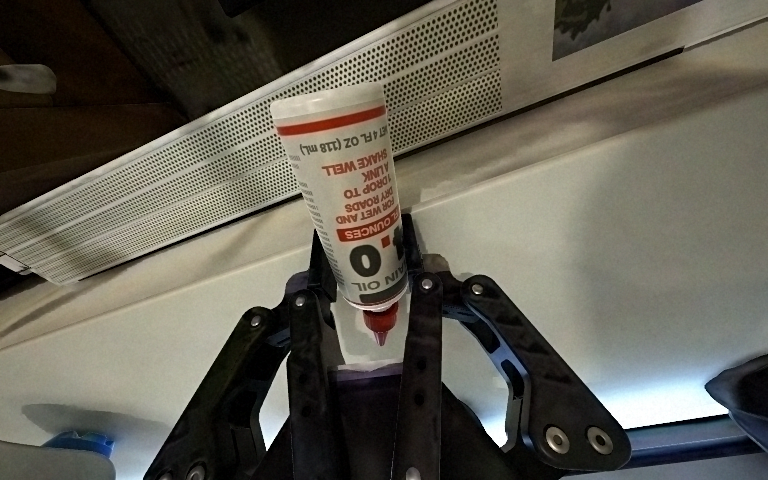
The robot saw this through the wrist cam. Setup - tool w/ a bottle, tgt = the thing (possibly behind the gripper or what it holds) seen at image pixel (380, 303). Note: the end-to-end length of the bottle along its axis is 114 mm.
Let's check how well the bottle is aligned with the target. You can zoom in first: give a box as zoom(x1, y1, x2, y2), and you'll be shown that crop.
zoom(320, 210, 450, 340)
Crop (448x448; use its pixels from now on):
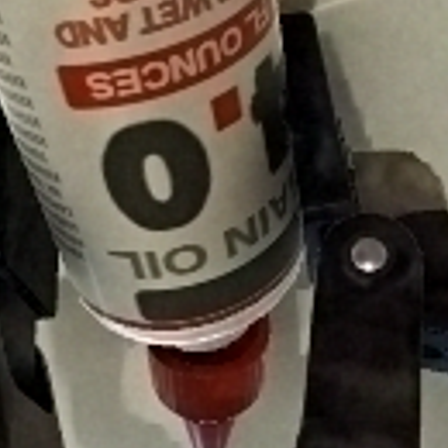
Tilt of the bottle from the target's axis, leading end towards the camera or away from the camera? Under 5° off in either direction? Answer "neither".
neither
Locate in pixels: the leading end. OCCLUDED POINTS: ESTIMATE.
(205, 310)
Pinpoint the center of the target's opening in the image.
(207, 323)
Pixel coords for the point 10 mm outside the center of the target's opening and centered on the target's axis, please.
(206, 286)
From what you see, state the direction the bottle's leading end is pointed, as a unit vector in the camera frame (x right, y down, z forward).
[0.16, 0.81, 0.56]
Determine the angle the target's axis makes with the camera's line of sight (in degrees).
41°
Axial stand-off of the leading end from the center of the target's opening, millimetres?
3 mm
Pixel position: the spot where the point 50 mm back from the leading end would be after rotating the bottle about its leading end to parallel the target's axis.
(200, 83)
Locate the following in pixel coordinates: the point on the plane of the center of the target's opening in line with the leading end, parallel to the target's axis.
(206, 322)
